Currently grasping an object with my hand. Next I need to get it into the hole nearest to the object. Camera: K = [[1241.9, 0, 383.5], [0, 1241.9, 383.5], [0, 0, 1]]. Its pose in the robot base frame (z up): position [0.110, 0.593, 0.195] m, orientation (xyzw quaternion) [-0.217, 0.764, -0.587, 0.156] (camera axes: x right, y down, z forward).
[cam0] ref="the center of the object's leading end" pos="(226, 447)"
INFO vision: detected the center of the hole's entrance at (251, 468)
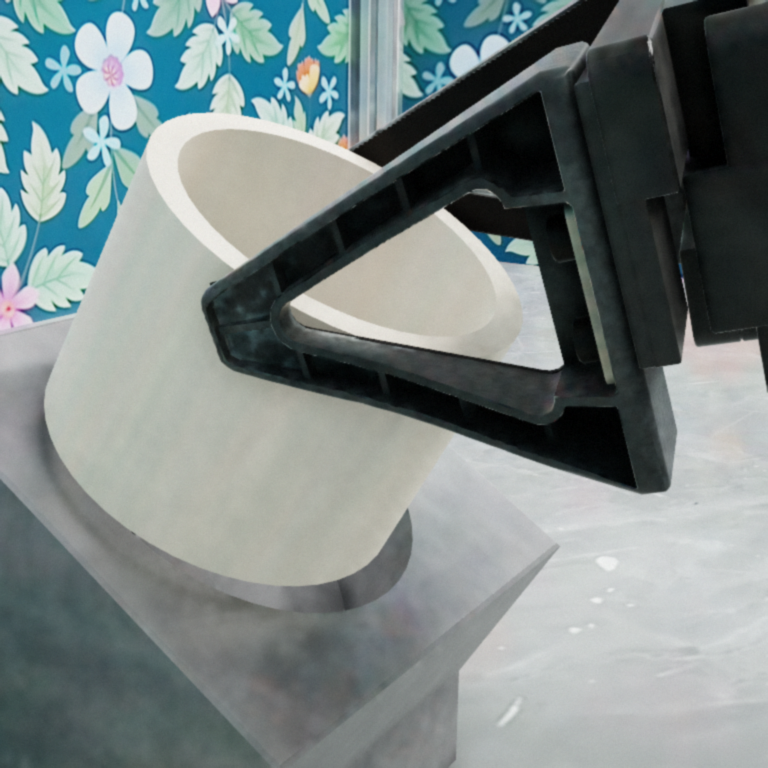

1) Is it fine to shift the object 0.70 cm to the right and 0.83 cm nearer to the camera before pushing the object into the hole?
No. That move goes the wrong way. Swing the object's rear end 2° to the right, pivoting on its leading end. Shift the object 0.70 cm to the right and 0.83 cm further from the camera. Then push it straight in.
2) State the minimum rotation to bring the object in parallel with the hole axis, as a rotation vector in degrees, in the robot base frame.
[0, -2, 0]
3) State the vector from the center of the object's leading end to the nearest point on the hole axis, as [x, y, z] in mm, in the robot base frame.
[-2.7, -10.4, -1.8]
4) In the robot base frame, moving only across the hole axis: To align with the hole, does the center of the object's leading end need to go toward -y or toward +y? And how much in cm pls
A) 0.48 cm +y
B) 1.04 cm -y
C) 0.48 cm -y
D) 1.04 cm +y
B
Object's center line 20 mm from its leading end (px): (263, 377)
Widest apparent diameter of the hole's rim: 372 px
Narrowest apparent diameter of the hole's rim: 219 px
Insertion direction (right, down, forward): [-0.48, 0.73, 0.49]
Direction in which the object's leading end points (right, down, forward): [-0.45, 0.76, 0.47]
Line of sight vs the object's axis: 56°
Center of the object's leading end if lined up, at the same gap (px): (265, 445)
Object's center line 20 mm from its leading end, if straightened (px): (266, 379)
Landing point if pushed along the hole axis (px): (212, 471)
